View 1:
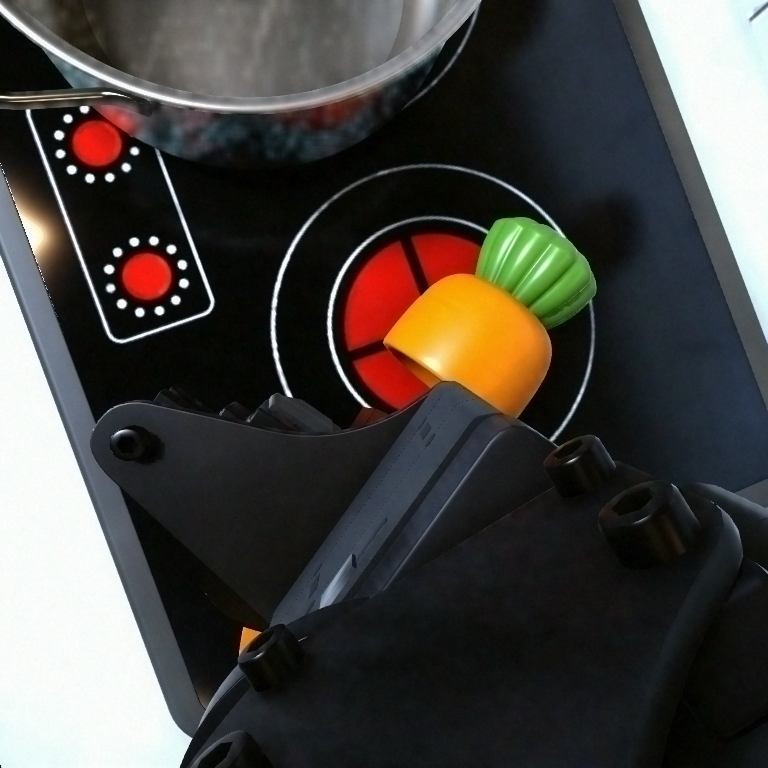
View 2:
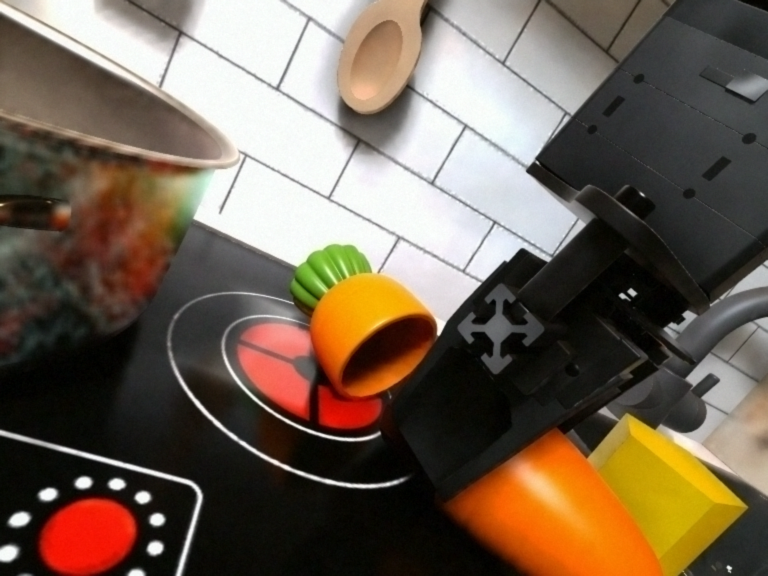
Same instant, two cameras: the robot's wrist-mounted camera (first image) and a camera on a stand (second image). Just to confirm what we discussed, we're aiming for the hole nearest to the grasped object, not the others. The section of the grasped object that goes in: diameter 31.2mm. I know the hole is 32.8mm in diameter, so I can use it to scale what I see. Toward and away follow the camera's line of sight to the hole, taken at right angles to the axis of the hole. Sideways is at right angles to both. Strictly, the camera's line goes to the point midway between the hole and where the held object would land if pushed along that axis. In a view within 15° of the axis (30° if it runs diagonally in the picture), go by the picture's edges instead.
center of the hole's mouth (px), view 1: (441, 389)
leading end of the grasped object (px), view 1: (417, 442)
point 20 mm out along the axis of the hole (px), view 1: (390, 452)
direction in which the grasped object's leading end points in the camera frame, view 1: [0.55, -0.81, 0.21]
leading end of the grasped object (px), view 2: (419, 396)
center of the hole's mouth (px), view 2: (389, 358)
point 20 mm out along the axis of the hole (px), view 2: (427, 409)
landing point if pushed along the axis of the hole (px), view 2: (394, 363)
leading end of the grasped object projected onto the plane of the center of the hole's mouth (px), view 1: (452, 398)
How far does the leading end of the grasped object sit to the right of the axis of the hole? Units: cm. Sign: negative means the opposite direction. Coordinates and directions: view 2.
+0.02
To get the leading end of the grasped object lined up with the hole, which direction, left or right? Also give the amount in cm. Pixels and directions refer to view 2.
0.02 cm left
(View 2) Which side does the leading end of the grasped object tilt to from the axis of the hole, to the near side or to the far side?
far side
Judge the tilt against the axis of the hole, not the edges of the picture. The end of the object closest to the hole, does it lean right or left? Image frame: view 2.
It leans left.
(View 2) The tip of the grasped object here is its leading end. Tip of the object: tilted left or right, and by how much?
Left by 11°
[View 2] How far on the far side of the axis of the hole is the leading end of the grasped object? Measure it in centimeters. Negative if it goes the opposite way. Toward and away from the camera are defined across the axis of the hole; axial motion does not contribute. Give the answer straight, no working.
+0.43
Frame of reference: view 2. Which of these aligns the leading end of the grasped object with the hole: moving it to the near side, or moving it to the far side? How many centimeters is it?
0.43 cm to the near side
